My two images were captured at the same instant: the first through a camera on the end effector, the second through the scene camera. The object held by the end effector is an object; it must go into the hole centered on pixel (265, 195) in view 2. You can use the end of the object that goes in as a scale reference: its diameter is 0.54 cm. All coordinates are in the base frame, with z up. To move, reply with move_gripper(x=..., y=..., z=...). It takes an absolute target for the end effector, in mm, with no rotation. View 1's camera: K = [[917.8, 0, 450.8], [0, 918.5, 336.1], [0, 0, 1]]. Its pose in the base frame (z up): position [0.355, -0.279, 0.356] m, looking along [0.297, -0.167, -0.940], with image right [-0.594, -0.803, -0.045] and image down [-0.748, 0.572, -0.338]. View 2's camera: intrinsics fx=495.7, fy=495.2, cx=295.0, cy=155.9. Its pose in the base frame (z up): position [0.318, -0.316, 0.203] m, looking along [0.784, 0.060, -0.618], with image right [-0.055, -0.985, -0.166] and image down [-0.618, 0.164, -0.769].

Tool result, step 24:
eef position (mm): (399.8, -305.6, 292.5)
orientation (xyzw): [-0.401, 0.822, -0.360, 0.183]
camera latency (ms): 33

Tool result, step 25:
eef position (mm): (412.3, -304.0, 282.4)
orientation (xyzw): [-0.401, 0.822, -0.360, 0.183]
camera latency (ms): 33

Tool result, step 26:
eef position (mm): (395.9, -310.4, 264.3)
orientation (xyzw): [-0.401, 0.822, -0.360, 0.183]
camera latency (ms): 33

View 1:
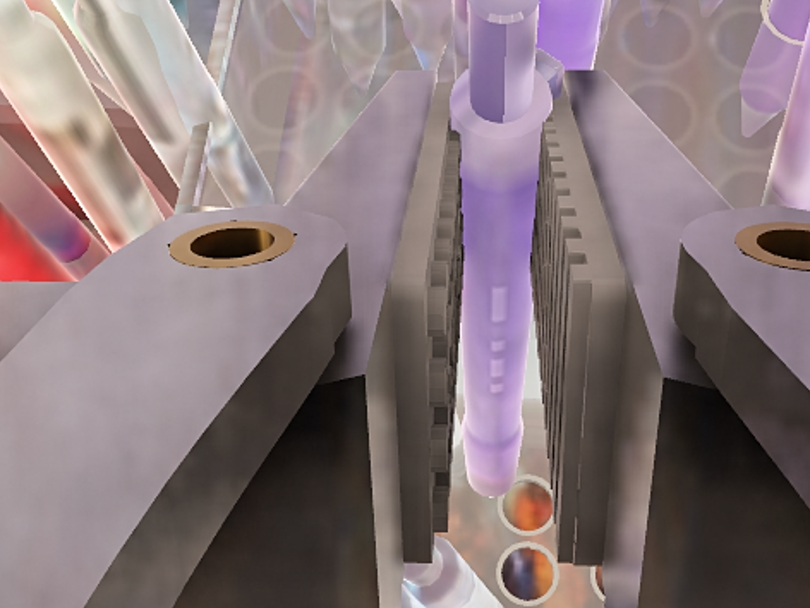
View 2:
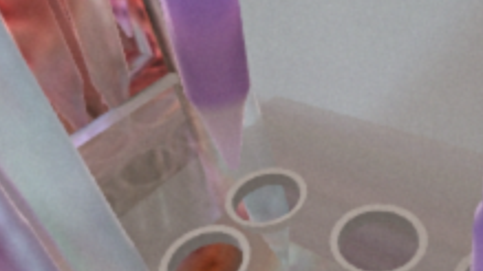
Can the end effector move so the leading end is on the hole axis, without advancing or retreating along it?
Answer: move_gripper(x=389.3, y=-315.7, z=264.3)
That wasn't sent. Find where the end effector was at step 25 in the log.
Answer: (412.3, -304.0, 282.4)
